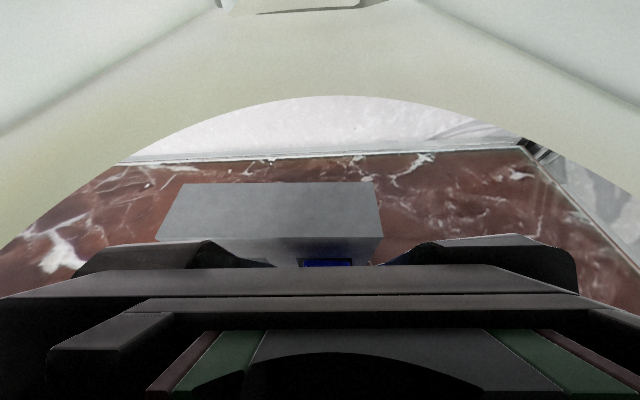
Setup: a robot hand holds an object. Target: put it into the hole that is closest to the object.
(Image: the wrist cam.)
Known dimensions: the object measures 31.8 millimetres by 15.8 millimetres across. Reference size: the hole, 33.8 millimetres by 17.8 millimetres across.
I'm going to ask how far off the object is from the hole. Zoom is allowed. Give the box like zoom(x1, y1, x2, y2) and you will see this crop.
zoom(250, 200, 380, 330)
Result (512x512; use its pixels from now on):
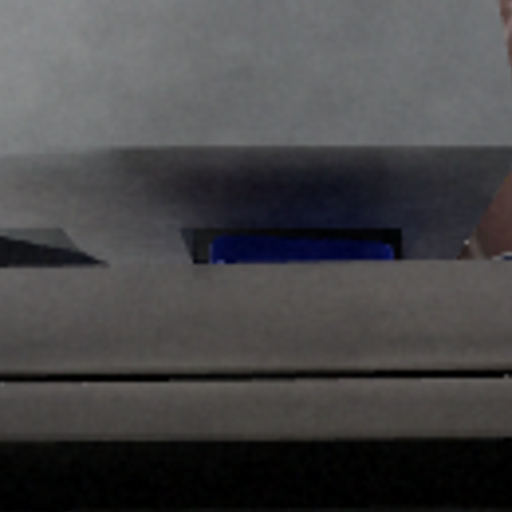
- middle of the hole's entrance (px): (298, 246)
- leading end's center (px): (300, 247)
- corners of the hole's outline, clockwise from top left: (178, 227), (420, 228), (404, 263), (192, 263)
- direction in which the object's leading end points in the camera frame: [0.00, -0.82, 0.57]
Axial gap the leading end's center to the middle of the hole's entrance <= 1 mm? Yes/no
yes
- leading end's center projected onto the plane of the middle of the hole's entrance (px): (300, 243)
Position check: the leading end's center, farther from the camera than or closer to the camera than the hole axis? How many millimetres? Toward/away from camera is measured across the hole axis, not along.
closer, 1.6 mm
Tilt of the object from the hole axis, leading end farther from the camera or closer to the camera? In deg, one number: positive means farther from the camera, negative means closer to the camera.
0
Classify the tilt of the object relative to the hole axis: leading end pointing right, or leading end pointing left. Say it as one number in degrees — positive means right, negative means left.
0
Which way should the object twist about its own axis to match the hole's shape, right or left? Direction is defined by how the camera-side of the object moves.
left
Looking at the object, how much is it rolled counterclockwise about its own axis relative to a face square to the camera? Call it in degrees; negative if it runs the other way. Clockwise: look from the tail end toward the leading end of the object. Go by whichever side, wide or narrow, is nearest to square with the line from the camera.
-10
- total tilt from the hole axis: 0 degrees
